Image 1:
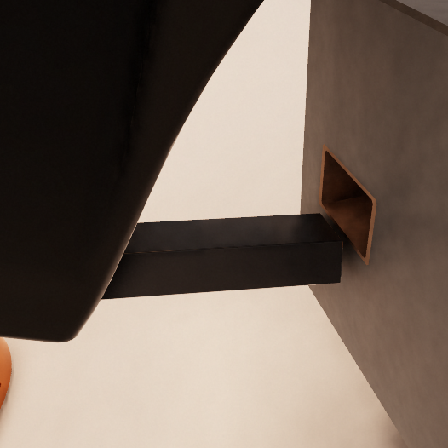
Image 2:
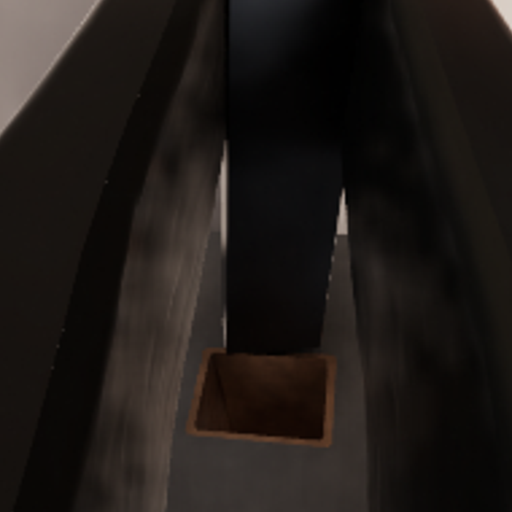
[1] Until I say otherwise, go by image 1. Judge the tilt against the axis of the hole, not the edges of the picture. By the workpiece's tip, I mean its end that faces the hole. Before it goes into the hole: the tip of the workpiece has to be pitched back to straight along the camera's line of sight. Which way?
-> Away from the lens
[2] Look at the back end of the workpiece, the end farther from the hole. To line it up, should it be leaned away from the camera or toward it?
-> Toward it
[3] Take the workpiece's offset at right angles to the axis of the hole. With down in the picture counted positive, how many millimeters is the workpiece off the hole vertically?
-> 6.1 mm
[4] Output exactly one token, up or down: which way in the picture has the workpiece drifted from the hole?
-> down
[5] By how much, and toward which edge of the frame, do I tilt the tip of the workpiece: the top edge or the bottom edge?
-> 9° toward the top edge
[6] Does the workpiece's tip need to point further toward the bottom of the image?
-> No
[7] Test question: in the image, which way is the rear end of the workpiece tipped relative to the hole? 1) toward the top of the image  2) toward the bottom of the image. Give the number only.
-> 1
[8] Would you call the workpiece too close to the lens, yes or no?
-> No
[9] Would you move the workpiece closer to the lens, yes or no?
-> Yes
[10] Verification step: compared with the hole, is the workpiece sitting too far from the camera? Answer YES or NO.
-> YES
